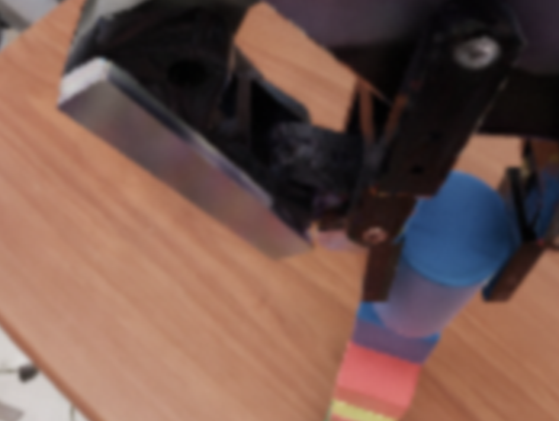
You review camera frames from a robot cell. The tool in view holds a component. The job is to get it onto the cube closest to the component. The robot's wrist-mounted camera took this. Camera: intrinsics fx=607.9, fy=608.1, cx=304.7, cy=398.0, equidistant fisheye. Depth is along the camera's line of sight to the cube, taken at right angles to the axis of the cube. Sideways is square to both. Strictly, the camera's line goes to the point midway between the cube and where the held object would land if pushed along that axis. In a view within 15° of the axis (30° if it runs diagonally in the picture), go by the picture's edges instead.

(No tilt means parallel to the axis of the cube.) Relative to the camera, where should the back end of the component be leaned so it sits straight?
Away from the camera

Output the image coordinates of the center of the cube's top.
(408, 291)

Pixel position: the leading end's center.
(415, 293)

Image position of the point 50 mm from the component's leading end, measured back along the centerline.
(446, 242)

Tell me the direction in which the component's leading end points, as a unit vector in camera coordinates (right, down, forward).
[0.02, 0.09, 1.00]

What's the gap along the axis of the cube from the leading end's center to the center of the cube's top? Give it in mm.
Hard to tell at this size: roughly 0 to 19 mm. A closer look would settle it.

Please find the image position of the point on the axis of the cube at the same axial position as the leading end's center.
(412, 282)

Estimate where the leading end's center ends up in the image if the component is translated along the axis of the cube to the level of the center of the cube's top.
(411, 302)
